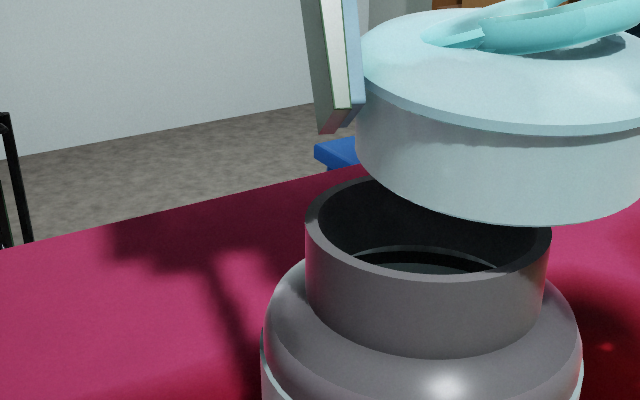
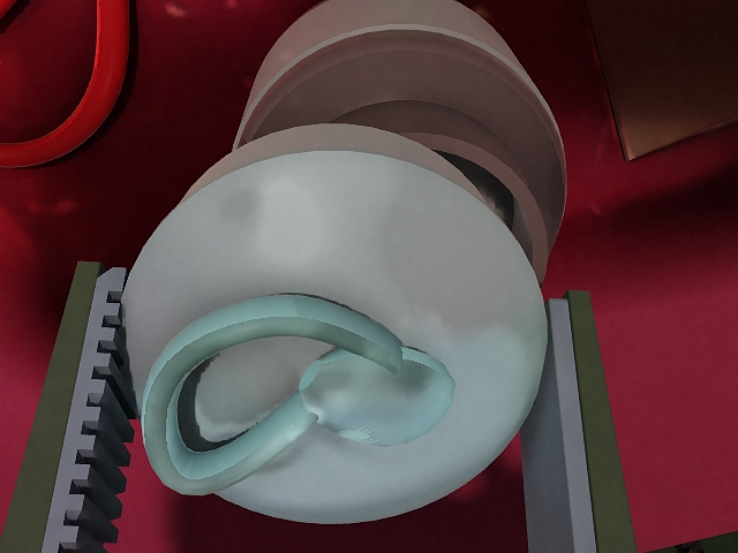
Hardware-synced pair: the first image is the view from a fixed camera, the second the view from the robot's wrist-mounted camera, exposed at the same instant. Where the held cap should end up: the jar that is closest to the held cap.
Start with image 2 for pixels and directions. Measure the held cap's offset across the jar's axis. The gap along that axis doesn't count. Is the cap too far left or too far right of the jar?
left
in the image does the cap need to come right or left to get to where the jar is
right
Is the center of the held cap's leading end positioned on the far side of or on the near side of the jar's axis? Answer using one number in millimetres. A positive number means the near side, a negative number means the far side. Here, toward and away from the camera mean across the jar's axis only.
4.4
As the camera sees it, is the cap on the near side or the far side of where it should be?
the near side
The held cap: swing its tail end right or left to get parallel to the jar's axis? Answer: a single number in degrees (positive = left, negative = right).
1
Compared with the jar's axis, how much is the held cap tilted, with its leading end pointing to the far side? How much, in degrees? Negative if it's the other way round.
5
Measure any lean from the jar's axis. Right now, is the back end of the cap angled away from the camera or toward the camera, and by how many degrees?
Toward the camera, 5 degrees
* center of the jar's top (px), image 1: (425, 218)
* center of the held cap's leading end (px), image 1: (496, 152)
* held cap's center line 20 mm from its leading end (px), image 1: (509, 67)
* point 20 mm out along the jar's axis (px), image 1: (431, 138)
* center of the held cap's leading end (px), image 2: (335, 295)
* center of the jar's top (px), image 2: (407, 266)
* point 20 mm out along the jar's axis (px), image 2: (414, 321)
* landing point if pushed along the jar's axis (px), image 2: (335, 251)
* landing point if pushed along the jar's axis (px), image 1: (489, 218)
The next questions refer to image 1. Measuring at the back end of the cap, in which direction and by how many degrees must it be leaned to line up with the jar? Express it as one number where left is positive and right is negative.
+2°
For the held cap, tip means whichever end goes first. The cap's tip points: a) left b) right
a
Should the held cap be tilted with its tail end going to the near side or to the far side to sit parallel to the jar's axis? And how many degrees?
5° to the far side
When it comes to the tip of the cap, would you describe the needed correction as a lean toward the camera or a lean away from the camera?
Toward
